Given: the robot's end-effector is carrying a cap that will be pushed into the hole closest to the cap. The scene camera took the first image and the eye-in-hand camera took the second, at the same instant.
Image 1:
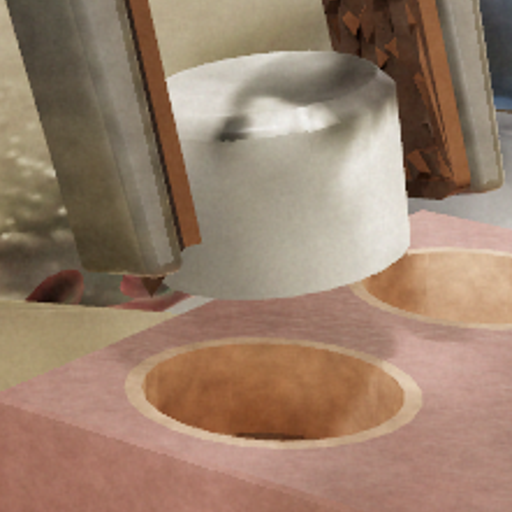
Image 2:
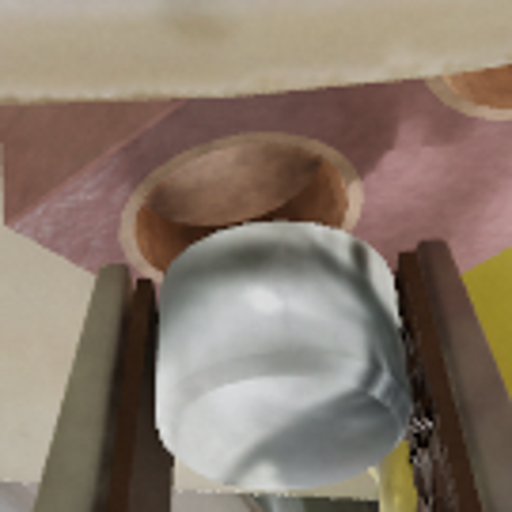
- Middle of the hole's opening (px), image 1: (273, 389)
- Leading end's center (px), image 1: (281, 250)
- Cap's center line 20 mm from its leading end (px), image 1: (260, 82)
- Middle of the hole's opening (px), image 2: (242, 219)
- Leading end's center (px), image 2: (276, 296)
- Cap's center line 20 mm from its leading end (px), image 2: (284, 438)
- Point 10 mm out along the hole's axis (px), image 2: (256, 276)
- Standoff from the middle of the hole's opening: 15.8 mm
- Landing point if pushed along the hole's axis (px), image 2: (251, 204)
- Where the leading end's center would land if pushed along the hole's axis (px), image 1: (275, 378)
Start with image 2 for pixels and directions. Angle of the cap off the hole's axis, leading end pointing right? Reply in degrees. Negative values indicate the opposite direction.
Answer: +9.2
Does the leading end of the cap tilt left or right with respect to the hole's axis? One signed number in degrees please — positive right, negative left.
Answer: +9.2
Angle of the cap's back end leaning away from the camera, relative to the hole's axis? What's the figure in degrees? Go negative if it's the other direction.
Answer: -2.2
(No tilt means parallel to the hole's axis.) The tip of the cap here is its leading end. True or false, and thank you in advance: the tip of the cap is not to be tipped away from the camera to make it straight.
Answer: True
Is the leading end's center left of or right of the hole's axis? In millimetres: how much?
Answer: Right, 1.8 mm
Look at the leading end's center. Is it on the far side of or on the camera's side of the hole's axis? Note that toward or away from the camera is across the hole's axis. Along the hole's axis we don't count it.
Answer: Camera's side
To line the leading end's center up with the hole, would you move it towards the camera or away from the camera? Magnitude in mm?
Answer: Away, 2.9 mm
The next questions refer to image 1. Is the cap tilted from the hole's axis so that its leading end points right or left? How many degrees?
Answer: Right, 9.1 deg
